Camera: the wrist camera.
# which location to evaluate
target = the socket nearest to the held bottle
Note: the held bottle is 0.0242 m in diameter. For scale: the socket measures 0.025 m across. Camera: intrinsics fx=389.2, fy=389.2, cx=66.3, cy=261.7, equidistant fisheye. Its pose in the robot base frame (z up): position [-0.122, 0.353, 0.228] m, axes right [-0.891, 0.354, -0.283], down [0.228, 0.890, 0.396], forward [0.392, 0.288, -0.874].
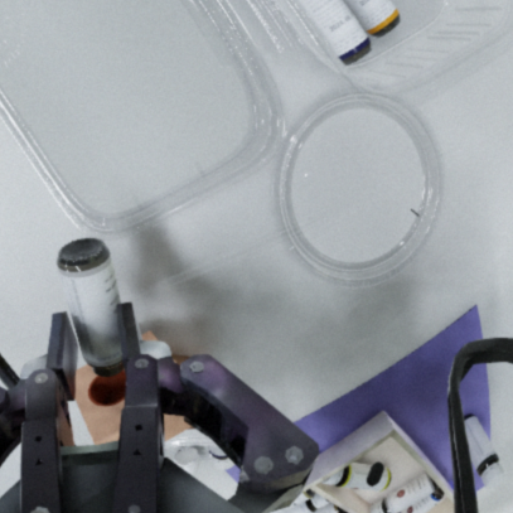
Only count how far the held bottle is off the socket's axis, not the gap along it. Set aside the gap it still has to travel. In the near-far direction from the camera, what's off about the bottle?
It's too near the camera.
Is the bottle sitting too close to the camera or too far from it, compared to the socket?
Too close
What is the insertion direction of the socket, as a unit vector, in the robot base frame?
[0.02, 0.98, -0.20]
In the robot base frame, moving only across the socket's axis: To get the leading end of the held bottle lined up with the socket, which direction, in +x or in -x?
+x
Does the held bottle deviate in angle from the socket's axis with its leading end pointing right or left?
Left
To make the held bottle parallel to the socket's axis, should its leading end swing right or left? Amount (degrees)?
9° right
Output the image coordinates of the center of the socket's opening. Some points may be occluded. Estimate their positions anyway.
[110, 387]
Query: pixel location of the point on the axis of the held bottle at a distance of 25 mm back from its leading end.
[100, 328]
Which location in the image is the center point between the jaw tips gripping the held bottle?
[98, 323]
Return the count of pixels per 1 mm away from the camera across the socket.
1.2
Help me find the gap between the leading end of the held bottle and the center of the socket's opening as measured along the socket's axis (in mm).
25.2
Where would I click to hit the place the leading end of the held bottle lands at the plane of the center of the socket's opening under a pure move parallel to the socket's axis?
[122, 392]
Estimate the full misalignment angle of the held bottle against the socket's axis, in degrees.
9
